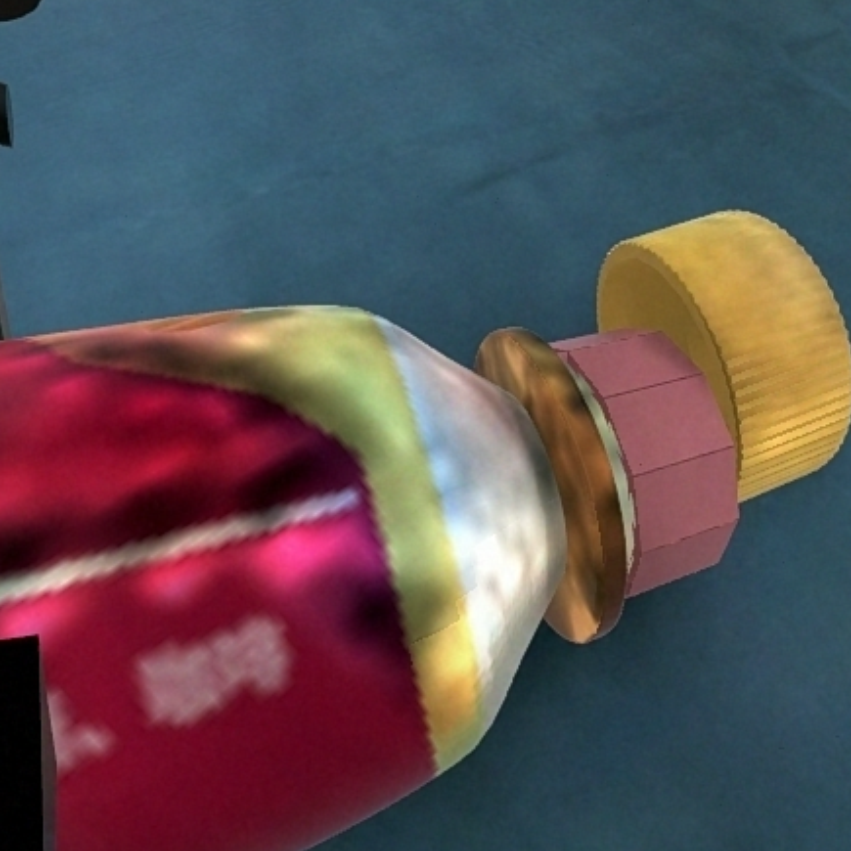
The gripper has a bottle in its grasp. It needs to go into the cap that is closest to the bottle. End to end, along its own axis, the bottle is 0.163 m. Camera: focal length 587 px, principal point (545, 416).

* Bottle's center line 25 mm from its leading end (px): (475, 501)

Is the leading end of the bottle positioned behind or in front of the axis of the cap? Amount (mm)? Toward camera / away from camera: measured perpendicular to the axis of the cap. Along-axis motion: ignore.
2 mm in front

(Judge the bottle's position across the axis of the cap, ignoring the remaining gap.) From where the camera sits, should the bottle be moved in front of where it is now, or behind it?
behind

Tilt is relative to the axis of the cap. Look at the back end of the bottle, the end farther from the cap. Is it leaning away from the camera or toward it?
Toward it

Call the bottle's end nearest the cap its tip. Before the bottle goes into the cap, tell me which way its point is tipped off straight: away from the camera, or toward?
Away
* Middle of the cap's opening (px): (655, 381)
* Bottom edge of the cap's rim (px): (701, 499)
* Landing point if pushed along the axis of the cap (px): (682, 438)
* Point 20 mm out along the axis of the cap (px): (519, 430)
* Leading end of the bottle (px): (655, 448)
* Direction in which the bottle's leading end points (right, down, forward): [0.91, -0.23, 0.35]

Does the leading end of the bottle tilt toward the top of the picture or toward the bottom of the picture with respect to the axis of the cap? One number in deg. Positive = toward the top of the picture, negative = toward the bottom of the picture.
-5

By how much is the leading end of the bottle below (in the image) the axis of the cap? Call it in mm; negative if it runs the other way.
8
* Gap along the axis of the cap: 4 mm
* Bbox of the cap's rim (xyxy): [601, 258, 729, 497]
